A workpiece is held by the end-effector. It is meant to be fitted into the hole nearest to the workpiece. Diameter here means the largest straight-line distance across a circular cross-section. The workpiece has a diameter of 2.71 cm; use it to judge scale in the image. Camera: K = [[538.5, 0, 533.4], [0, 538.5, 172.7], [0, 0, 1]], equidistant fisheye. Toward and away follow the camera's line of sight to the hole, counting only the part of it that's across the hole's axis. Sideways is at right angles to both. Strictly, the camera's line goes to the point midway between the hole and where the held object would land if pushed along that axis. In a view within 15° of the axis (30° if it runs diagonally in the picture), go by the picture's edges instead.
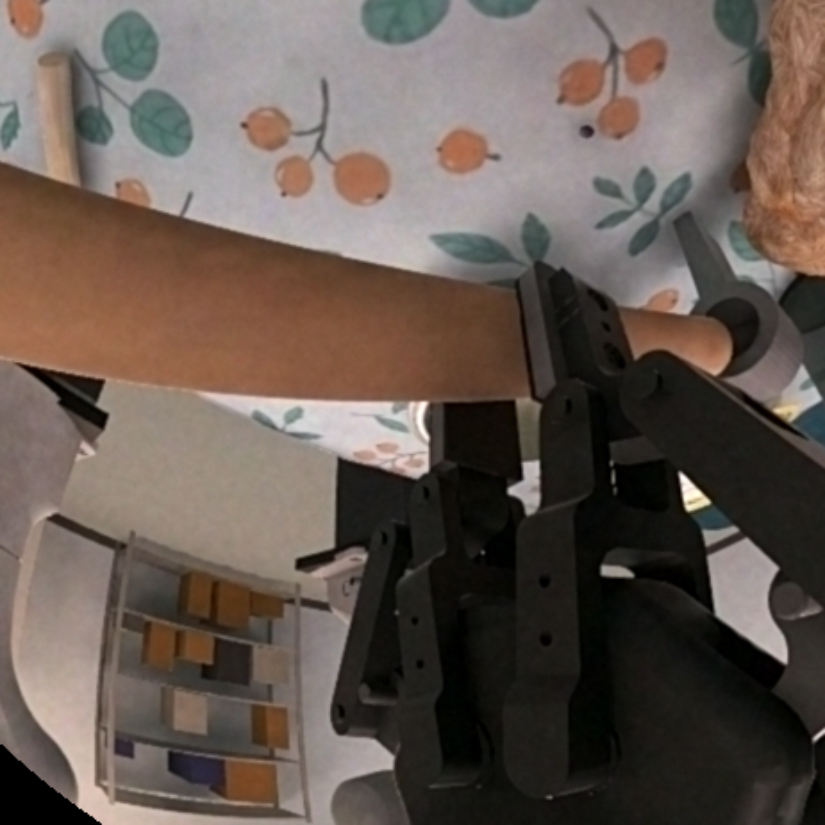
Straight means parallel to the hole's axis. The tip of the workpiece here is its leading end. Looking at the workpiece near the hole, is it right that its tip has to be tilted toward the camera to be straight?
Yes
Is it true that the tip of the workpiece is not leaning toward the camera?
Yes
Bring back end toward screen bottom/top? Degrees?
Toward screen top, 13°
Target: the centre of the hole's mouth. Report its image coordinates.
(728, 328)
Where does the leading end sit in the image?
(703, 347)
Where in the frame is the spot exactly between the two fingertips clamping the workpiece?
(514, 340)
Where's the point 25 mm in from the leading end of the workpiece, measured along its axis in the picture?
(680, 348)
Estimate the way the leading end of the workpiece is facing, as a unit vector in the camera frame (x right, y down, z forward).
[0.64, 0.27, 0.72]
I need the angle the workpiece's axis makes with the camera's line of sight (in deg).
22
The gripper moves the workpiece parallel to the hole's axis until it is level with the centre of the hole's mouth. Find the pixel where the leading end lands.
(713, 355)
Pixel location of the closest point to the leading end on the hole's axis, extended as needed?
(718, 319)
